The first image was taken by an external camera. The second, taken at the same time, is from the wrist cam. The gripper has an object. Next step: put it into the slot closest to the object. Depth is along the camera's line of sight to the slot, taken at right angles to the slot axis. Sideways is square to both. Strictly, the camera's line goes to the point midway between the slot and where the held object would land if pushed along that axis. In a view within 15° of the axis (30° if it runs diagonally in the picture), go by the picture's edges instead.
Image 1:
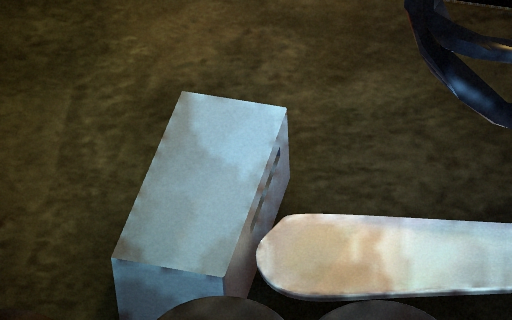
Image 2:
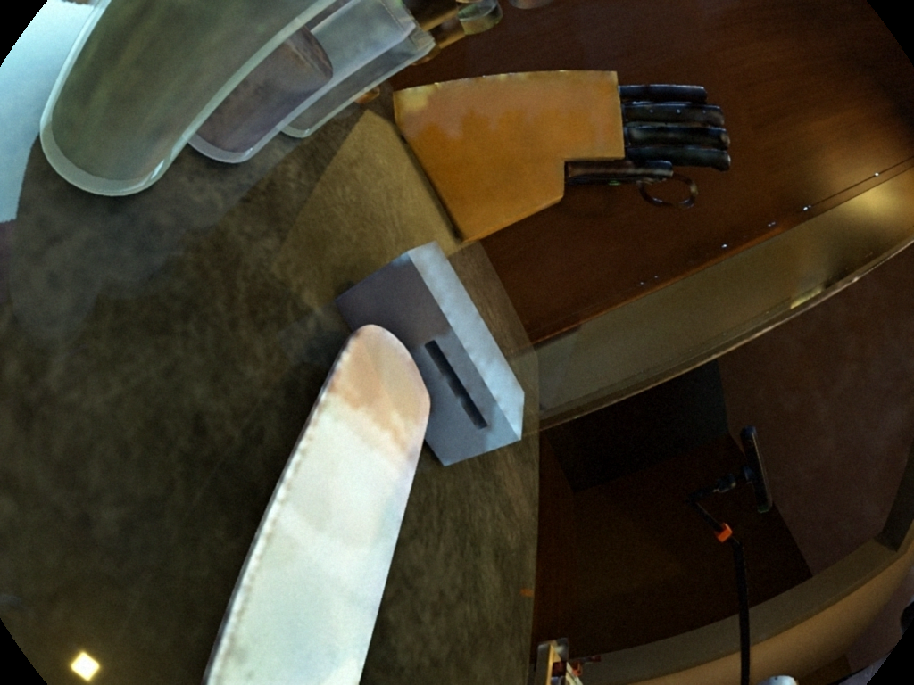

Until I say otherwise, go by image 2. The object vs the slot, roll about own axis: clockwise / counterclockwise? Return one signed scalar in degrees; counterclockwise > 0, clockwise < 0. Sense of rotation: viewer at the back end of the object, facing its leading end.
-1
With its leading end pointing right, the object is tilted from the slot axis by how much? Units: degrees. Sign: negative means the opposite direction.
-9
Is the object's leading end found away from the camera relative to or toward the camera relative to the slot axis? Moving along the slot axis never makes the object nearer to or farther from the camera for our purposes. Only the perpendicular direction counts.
toward
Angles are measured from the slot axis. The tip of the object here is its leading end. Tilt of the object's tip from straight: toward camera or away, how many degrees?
Toward, 2°
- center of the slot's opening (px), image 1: [265, 190]
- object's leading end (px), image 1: [256, 255]
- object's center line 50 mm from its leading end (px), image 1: [402, 257]
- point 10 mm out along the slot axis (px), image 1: [293, 195]
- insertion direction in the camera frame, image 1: [-0.96, -0.16, 0.21]
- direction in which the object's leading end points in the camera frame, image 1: [-0.99, -0.01, 0.15]
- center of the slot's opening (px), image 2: [457, 387]
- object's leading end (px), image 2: [403, 350]
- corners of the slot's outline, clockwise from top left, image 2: [423, 344], [434, 339], [488, 426], [477, 430]
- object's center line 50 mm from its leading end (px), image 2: [364, 447]
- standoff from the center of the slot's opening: 2.2 mm
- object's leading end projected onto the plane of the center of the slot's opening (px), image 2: [405, 348]
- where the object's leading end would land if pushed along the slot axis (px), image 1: [250, 254]
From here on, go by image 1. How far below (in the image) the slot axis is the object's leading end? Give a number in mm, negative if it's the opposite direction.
22.5
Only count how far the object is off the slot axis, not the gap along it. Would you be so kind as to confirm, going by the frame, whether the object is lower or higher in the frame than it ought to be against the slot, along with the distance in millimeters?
Lower, 22.5 mm
